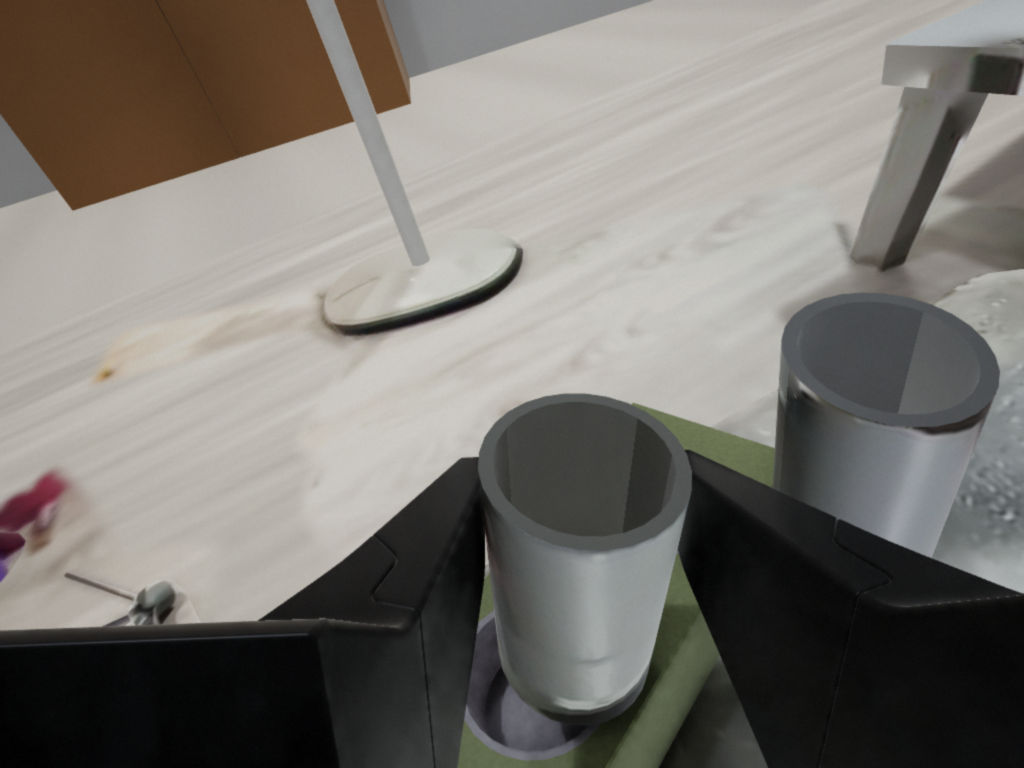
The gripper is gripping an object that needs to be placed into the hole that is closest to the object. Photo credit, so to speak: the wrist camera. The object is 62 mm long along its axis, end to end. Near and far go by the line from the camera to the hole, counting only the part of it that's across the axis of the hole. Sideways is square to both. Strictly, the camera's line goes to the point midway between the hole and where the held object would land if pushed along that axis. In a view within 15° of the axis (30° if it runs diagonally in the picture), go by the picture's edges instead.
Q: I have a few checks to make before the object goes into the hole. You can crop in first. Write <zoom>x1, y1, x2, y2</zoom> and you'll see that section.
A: <zoom>290, 268, 790, 768</zoom>
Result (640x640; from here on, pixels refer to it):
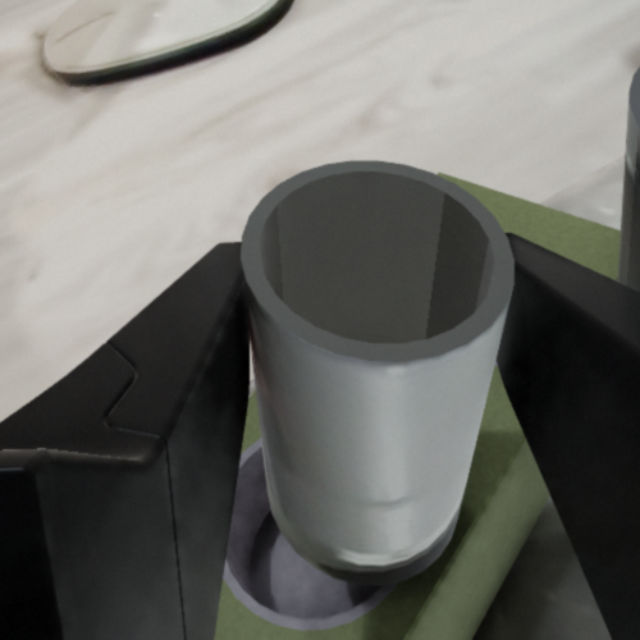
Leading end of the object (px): (361, 485)
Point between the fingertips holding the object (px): (348, 272)
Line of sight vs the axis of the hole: 28°
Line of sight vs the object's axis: 26°
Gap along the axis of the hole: 8.1 mm
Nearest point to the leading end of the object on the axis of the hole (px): (300, 494)

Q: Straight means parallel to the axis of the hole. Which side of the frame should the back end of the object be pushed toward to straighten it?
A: Left

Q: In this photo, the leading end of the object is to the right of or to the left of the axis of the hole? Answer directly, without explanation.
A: Right

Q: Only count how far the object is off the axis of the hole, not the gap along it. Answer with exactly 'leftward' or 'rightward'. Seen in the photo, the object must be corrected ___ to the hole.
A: leftward

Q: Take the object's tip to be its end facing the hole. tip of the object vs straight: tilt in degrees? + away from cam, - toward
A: +5°

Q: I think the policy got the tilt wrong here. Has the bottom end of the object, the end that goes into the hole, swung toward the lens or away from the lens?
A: away
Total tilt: 12°
